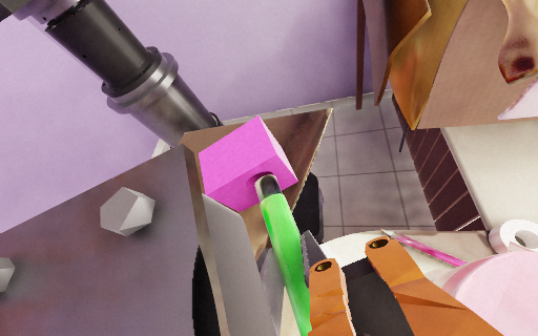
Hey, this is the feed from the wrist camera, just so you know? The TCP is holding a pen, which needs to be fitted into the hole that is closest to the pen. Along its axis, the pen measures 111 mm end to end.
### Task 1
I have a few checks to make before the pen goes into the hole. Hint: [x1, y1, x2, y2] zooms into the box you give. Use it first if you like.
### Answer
[210, 160, 330, 280]
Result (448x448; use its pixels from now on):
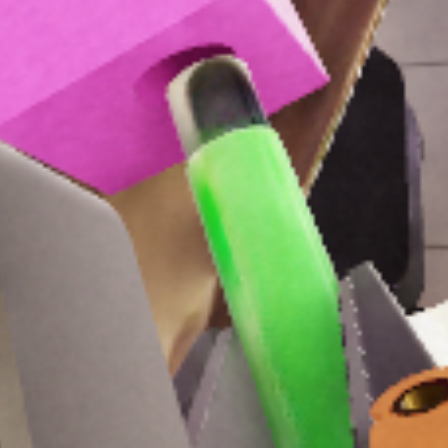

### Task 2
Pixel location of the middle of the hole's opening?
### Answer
(185, 75)

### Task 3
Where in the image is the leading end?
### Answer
(203, 75)

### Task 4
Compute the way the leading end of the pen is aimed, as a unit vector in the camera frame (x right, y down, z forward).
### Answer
[-0.29, -0.75, 0.59]

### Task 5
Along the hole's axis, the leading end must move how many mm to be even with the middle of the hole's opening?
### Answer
0.7 mm

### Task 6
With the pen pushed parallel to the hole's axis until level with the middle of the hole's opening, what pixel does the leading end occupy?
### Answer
(202, 72)

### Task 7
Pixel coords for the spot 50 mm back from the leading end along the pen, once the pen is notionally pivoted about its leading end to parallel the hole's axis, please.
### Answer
(285, 283)

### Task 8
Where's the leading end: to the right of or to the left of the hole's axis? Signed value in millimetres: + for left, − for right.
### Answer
-3.9

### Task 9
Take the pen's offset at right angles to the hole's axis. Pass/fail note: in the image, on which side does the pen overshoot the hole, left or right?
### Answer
Right

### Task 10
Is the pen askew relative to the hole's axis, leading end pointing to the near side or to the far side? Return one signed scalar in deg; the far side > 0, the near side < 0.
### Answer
1

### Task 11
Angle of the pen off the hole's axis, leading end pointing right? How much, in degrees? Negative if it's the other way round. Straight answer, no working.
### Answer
1

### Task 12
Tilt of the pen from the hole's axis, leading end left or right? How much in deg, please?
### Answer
right, 1°
